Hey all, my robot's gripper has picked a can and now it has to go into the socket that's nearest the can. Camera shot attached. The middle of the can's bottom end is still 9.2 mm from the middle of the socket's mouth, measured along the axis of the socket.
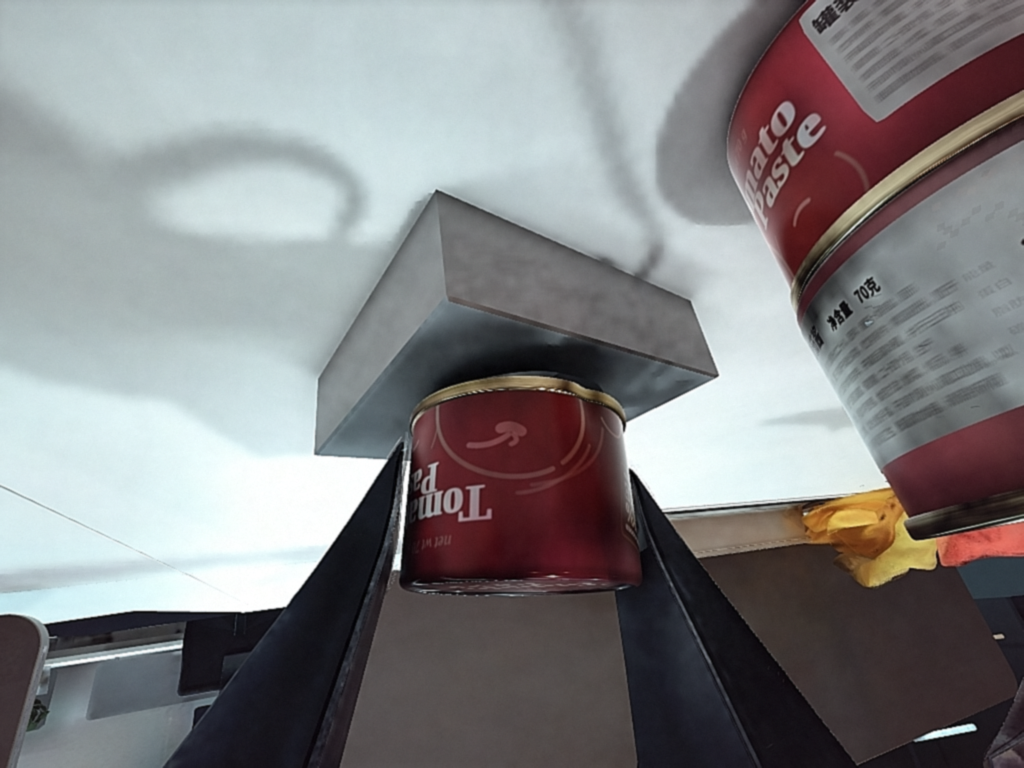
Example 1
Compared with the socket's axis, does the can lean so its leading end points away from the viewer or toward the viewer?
away
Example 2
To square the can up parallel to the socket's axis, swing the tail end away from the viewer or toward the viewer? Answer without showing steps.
away
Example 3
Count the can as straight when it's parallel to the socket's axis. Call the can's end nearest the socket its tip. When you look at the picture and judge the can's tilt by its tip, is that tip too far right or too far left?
The tip is too far right.
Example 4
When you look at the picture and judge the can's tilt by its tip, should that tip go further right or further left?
The tip should go further left.
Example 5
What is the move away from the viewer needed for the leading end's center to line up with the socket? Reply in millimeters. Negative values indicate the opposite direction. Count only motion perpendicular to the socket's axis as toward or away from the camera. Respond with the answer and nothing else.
16
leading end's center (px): [517, 424]
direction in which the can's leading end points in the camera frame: [-0.01, -0.88, 0.47]
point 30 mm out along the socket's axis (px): [528, 517]
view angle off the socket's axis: 68.1°
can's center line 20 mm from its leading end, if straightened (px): [529, 502]
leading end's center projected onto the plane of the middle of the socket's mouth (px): [512, 393]
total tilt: 7.6°
